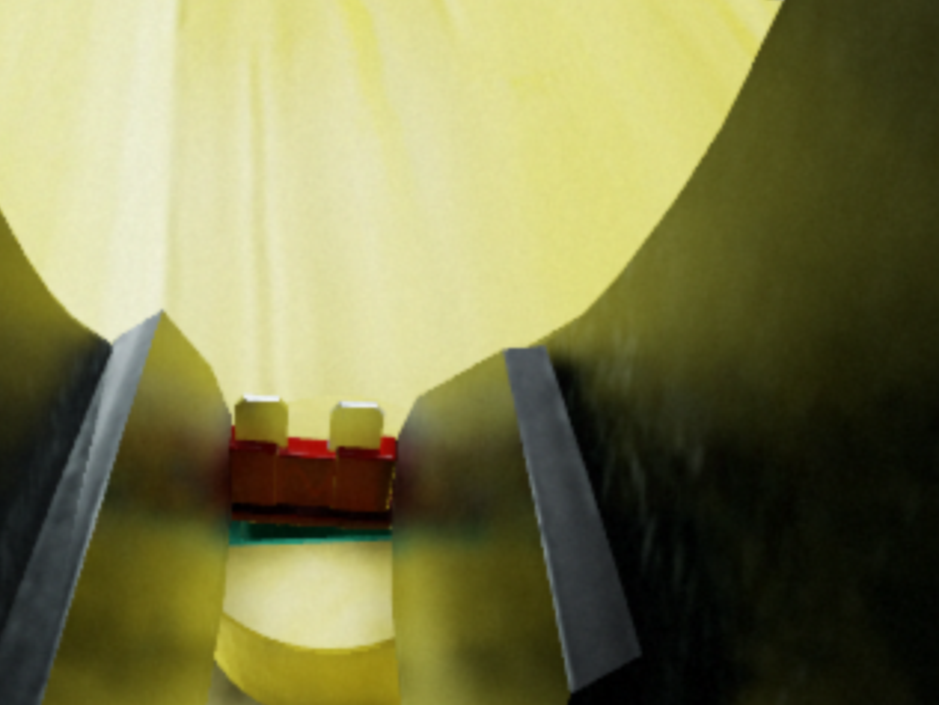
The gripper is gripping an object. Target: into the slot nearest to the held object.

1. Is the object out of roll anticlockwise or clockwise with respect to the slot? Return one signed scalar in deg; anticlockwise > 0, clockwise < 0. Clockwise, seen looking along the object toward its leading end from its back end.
-3.8
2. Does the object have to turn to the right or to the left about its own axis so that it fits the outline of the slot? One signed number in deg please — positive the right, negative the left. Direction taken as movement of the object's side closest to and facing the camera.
3.8
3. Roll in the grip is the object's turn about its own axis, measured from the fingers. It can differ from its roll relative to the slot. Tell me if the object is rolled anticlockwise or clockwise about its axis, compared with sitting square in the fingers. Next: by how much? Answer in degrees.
1.1° clockwise
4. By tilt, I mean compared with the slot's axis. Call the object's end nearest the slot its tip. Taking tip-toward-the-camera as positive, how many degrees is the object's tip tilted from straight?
-4.4 degrees
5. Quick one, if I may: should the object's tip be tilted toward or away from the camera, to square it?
Toward
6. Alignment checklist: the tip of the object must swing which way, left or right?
right
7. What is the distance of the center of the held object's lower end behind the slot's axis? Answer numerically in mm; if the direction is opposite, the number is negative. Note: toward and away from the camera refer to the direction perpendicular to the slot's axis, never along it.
0
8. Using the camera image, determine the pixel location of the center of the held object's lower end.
(303, 505)
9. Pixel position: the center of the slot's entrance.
(333, 511)
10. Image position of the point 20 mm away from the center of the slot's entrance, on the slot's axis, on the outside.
(326, 395)
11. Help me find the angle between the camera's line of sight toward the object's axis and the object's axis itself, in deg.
30.6
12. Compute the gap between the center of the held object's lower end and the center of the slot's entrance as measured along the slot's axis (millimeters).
2
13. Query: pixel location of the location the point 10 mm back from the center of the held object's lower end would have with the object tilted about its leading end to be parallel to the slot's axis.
(298, 449)
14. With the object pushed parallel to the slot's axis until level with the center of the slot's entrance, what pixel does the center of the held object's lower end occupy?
(304, 514)
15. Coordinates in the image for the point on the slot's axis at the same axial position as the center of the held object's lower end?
(333, 502)
